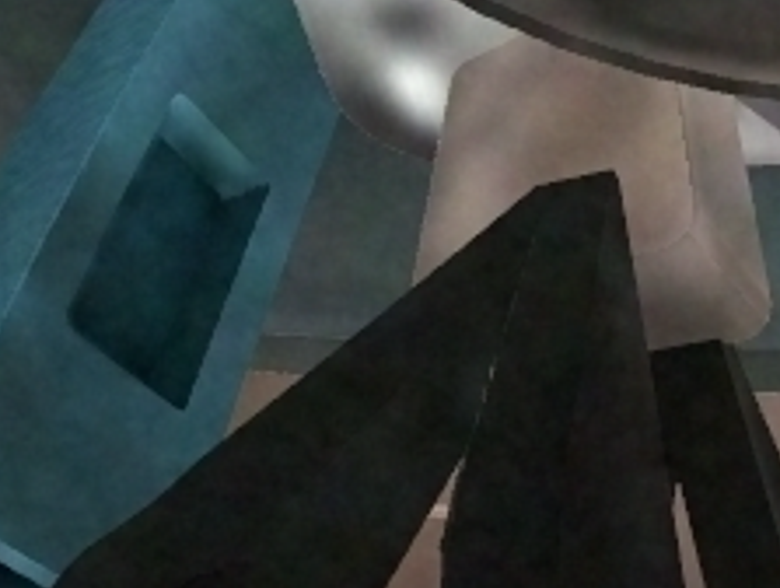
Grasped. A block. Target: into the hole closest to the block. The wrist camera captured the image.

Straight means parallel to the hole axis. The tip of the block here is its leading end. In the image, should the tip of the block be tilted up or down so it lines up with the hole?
up
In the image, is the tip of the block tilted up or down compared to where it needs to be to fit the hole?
down
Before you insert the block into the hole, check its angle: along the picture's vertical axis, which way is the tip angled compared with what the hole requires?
Down
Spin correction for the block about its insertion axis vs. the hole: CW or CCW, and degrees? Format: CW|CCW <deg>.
CW 2.4
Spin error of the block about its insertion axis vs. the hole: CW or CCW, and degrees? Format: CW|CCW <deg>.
CCW 2.4
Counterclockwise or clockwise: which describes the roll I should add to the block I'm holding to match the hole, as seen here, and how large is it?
Clockwise, 2.4°.
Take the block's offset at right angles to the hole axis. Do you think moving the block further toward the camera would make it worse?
No
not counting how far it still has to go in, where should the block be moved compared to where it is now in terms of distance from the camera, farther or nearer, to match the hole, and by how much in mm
nearer, 12 mm
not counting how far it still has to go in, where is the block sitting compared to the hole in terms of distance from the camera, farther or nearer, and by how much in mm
farther, 12 mm
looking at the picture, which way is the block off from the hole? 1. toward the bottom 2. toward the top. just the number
1
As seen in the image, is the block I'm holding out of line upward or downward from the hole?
downward
